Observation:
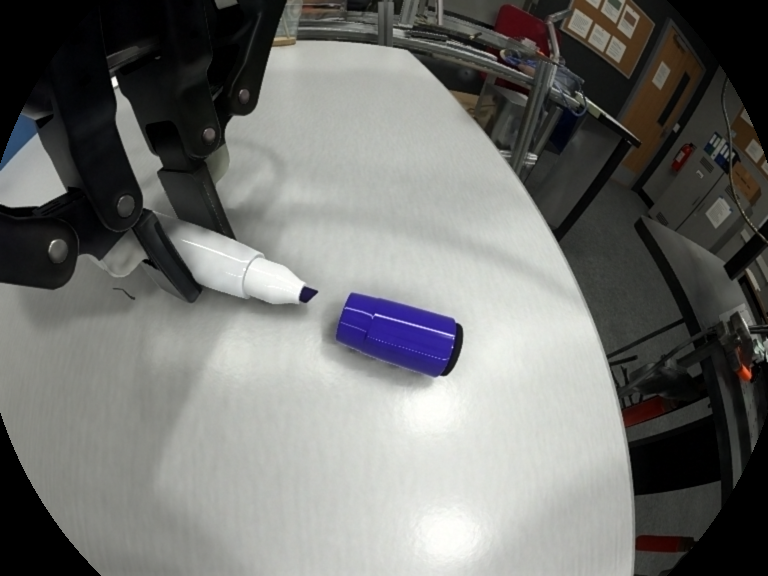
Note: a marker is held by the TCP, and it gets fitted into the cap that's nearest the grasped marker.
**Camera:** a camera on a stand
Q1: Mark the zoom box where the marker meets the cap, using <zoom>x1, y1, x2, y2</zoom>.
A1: <zoom>220, 230, 420, 430</zoom>
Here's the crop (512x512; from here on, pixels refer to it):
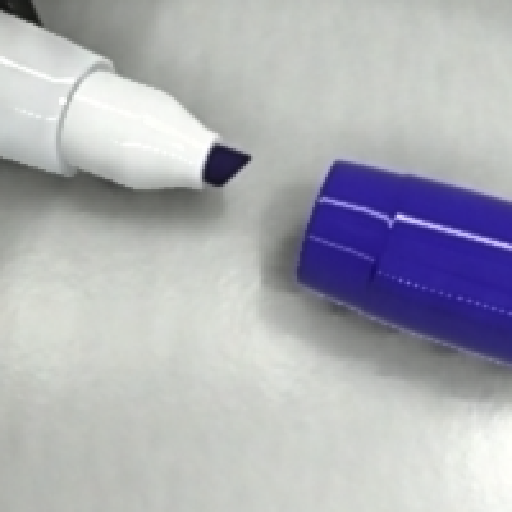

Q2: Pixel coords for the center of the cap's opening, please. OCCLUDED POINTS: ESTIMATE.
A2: (316, 221)

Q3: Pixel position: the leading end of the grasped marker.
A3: (249, 168)

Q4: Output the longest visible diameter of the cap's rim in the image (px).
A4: 114 px

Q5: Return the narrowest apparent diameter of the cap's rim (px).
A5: 12 px

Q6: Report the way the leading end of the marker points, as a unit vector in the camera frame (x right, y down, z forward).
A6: [0.95, 0.32, 0.00]

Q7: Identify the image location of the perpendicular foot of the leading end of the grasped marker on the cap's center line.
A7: (234, 193)

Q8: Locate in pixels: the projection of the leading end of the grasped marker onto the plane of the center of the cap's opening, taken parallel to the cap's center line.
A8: (328, 194)

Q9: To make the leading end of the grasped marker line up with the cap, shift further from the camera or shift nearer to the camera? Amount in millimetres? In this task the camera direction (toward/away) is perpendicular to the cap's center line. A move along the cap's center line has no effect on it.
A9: Can't tell exactly from this view: probably between 9.0 mm nearer and 2.0 mm further. I'd look again from closer, or from another side.

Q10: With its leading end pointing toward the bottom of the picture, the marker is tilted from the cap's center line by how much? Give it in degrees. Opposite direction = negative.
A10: +1

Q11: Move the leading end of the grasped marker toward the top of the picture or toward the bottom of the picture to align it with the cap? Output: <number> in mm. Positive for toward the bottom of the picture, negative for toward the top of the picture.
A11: +3.2

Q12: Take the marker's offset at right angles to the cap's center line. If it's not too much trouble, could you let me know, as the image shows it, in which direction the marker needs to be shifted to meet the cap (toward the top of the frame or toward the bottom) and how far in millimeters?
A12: Toward the bottom of the frame, 3.2 mm
